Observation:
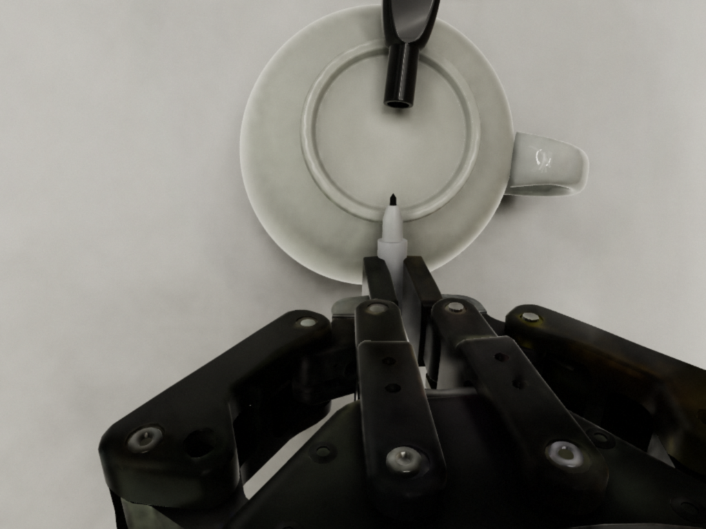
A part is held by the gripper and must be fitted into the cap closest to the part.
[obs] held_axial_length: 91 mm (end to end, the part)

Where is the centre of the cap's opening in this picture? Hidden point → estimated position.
(398, 104)
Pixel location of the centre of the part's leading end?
(393, 193)
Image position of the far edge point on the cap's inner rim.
(397, 107)
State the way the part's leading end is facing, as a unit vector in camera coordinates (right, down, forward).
[0.00, -0.97, -0.26]
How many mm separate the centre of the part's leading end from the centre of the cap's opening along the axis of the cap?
30 mm
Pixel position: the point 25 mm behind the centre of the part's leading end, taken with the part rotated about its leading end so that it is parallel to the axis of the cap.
(384, 267)
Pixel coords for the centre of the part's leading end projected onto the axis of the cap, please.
(387, 193)
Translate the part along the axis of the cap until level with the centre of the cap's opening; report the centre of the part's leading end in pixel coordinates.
(403, 102)
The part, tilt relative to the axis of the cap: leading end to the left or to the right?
left
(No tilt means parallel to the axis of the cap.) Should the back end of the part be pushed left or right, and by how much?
Left, 6°
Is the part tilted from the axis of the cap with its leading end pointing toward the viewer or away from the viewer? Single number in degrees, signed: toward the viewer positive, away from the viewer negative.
12
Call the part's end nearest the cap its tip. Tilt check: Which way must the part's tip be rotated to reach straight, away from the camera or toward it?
The tip must be rotated 12° away from the camera.
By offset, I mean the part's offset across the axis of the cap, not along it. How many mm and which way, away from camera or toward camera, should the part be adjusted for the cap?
3 mm away from the camera.
